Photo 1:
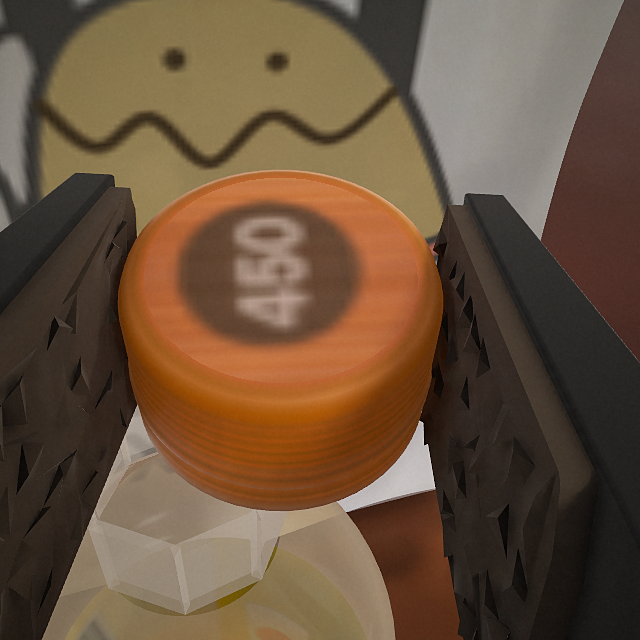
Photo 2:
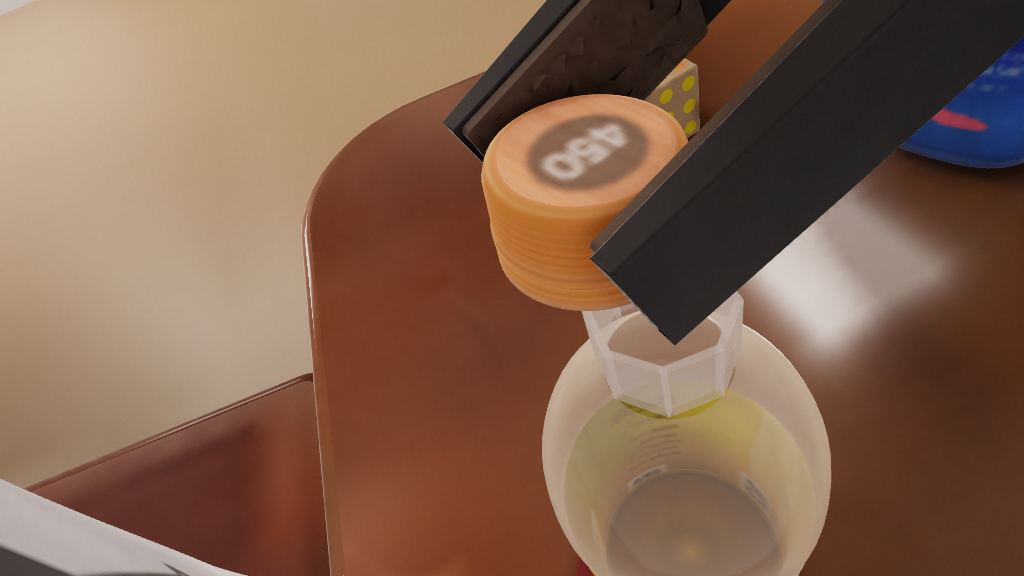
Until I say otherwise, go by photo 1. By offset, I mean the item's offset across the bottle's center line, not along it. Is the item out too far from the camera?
Yes

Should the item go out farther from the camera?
No

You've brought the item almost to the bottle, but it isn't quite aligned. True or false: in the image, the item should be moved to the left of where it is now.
True

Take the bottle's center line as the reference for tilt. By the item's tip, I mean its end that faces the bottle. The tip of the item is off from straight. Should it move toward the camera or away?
toward

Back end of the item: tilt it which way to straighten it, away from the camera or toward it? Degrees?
Away from the camera, 5°
